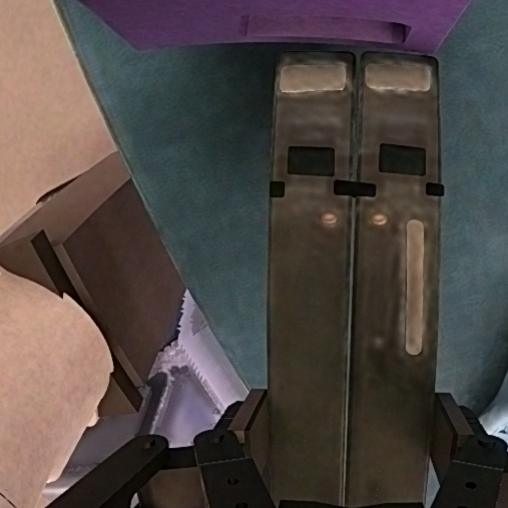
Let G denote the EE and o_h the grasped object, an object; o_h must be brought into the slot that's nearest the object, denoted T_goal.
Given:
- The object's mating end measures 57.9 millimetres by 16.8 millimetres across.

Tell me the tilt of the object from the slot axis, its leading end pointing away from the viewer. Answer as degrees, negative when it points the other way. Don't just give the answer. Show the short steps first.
If it were straight, the object would be seen about 67° from end-on
It's seen about 60° from end-on
Its back end leans 67 - 60 = 7° toward the viewer, so its leading end points away from the viewer
Final answer: 7

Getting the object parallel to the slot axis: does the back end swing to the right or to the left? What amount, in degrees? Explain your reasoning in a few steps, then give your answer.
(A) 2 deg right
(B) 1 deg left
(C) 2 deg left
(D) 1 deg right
Leading end at (357, 58)
50 mm back along its center line: (353, 183)
If it were straight, that would be at (349, 186)
The difference has a component of 3.9 px to the right
At about 2.85 px/mm, that's 3.9 / 2.85 = 1.4 mm
Its back end leans asin(1.4 / 50) = 2° that way, so its leading end points to the left
Final answer: C

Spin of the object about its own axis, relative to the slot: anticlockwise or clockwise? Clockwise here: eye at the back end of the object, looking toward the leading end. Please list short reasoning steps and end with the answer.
Across its leading end, its midline runs from (281, 58) to (434, 63)
Matched to the slot, that would run from (280, 56) to (433, 65)
So it's rolled about 4° anticlockwise
Final answer: anticlockwise

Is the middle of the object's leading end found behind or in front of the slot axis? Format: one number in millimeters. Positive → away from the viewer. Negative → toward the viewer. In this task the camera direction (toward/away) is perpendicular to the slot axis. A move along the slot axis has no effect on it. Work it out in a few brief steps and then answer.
Leading end at (357, 58), slot at (321, 27)
Gap along the axis ≈ 5.1 mm
Pushed straight in, it lands at (358, 46)
Its miss has a component of 17.0 px away from the viewer
Scale that way ≈ 1.12 px/mm
Offset = 17.0 / 1.12 = 15.2 mm
Final answer: 15.2

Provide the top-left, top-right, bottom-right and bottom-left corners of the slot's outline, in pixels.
(230, 16), (413, 24), (403, 44), (240, 36)

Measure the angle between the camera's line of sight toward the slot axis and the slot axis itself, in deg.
63
